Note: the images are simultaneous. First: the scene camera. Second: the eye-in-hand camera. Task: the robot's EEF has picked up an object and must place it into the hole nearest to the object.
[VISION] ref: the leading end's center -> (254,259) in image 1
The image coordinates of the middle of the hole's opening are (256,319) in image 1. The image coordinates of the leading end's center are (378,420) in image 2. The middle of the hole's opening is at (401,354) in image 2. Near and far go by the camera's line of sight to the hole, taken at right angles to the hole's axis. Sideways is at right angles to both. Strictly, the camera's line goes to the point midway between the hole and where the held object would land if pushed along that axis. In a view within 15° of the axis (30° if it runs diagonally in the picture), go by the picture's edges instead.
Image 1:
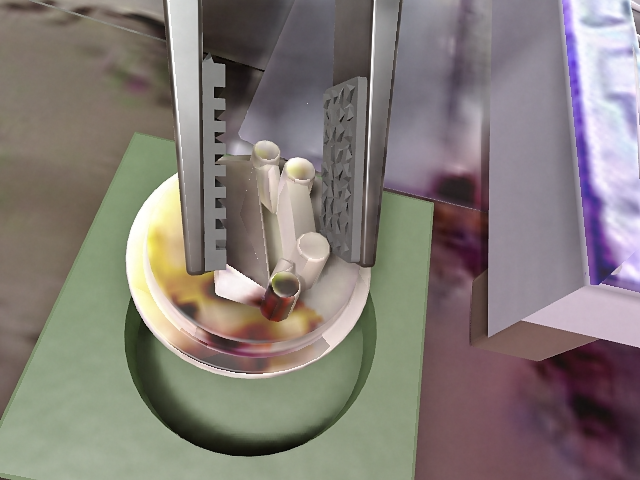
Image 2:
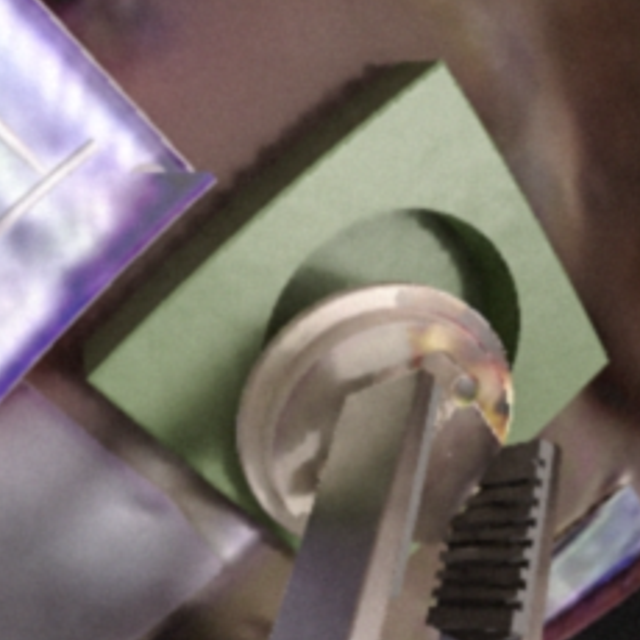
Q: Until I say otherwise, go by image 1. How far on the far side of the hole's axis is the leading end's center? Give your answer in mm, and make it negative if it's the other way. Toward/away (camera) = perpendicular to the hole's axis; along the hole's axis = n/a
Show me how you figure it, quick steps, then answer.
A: Image 1: leading end at (254,259), hole at (256,319)
Image 2: leading end at (378,420), hole at (401,354)
Let g be the gap along the axis, d the offset away from image 1's camera, and s the offset to the right in image 1
s ≈ -2.0 mm
In image 1 it looks 16.9 mm out along the axis: 0.28 g + 0.96 d + 0.02 s = 16.9
In image 2 it looks 4.9 mm out along the axis: 0.58 g - 0.05 d - 0.82 s = 4.9
Solving: g = 7.0 mm, d = 15.6 mm
Answer: 15.6
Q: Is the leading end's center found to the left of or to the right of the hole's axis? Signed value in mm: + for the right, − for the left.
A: -2.0
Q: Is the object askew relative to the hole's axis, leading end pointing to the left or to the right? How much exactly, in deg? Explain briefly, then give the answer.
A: Leading end at (254,259)
20 mm back along its center line: (264,224)
If it were straight, that would be at (256,226)
The difference has a component of 7.3 px to the right
At about 4.06 px/mm, that's 7.3 / 4.06 = 1.8 mm
Its back end leans asin(1.8 / 20) = 5° that way, so its leading end points to the left
Answer: Left, 5°
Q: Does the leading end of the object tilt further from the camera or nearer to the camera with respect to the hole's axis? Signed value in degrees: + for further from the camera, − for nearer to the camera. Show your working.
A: If it were straight, the object would be seen about 24° from end-on
It's seen about 27° from end-on
Its back end leans 27 - 24 = 3° further from the camera, so its leading end points nearer to the camera
Answer: -3
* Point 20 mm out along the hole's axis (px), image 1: (258,296)
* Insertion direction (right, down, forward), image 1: [-0.15, 0.44, 0.89]
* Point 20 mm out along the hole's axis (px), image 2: (444,385)
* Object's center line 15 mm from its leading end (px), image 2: (402,449)
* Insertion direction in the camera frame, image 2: [-0.40, -0.43, 0.81]
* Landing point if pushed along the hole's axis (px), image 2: (366,408)
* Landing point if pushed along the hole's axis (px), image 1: (253,268)
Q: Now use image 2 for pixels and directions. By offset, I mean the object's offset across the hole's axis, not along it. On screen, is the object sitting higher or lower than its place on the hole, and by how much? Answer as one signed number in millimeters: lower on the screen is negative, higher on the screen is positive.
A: -15.6 mm
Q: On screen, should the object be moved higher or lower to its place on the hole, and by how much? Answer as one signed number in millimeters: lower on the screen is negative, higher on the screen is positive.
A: +15.6 mm
